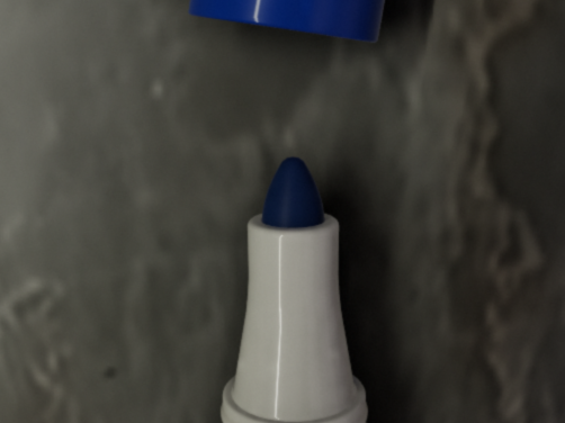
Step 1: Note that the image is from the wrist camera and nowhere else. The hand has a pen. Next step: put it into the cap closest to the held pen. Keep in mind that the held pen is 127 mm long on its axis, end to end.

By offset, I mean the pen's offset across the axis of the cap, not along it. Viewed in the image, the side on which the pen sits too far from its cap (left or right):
Right
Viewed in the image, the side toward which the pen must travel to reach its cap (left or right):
Left
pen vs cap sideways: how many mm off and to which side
2.2 mm, right
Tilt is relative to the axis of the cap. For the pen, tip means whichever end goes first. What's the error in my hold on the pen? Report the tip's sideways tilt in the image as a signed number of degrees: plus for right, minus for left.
-9.1°
